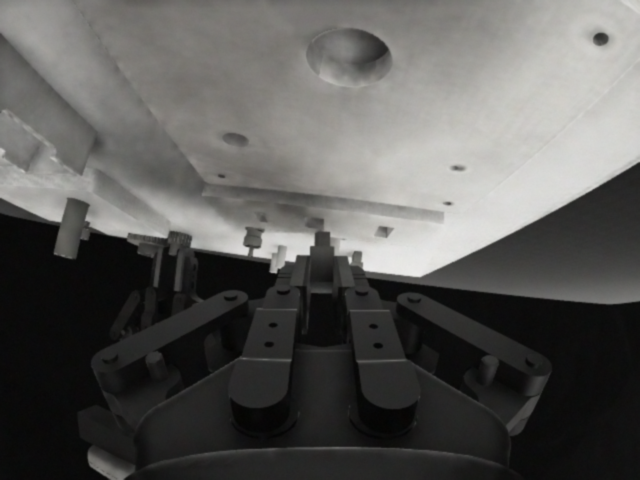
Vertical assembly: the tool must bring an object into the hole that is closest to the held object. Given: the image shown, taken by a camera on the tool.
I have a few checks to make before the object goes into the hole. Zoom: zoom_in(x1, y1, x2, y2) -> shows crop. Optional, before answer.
zoom_in(280, 210, 400, 330)
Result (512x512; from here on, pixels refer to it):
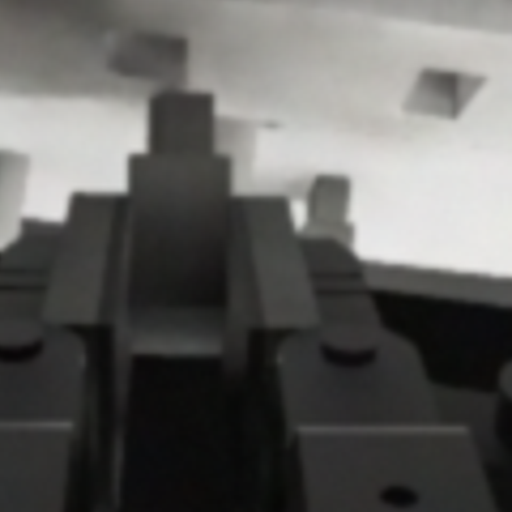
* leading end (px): [180, 120]
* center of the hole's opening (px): [144, 58]
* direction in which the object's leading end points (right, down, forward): [0.02, -0.92, 0.40]
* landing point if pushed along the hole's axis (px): [187, 63]
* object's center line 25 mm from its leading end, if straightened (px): [153, 323]
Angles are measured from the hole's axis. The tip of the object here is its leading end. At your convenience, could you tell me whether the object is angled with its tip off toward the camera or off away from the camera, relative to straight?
Away
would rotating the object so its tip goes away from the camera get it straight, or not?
no
